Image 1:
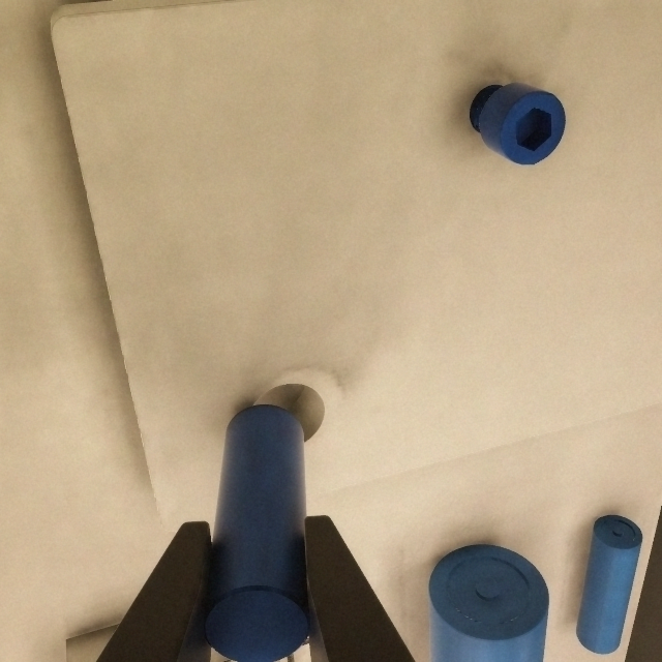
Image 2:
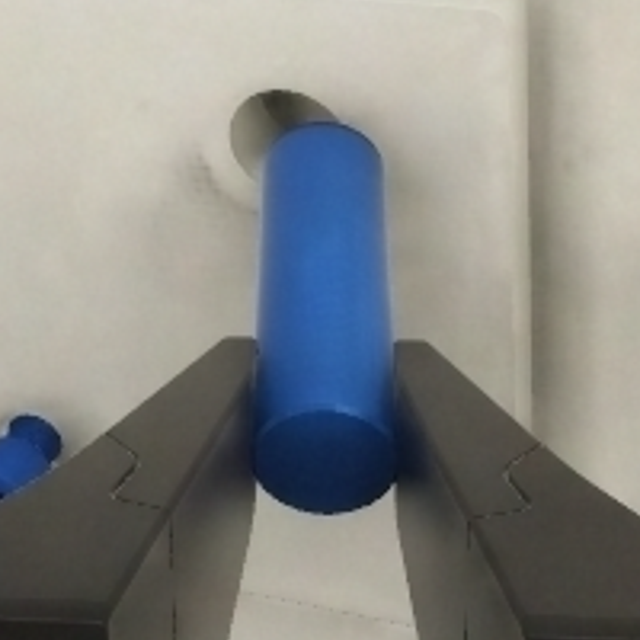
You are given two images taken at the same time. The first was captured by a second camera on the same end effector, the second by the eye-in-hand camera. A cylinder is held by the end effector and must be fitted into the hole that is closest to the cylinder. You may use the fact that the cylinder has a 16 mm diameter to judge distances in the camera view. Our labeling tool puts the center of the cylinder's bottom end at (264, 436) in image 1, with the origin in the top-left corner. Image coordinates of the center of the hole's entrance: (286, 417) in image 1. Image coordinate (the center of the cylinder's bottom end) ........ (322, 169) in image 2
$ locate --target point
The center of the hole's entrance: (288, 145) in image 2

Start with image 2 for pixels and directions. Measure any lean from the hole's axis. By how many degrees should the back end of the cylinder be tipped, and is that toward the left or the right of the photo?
15°, toward the left.

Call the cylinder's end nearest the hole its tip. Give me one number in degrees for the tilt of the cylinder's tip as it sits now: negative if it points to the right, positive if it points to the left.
+15°

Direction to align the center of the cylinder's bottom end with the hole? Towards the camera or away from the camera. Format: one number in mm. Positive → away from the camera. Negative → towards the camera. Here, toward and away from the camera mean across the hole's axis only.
2

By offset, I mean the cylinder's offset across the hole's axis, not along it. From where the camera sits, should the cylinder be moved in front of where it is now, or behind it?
behind

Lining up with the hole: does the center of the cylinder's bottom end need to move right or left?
Left

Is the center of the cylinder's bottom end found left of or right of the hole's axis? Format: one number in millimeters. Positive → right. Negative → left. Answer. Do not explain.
5
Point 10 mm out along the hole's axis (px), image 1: (299, 446)
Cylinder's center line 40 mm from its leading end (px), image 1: (258, 581)
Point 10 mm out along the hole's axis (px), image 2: (267, 187)
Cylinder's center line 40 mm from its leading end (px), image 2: (324, 397)
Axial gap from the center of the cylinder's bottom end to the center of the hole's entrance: 4 mm
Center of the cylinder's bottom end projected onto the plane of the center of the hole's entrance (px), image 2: (331, 150)
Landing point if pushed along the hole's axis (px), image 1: (259, 423)

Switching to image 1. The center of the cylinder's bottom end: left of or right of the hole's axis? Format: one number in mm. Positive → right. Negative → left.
-6
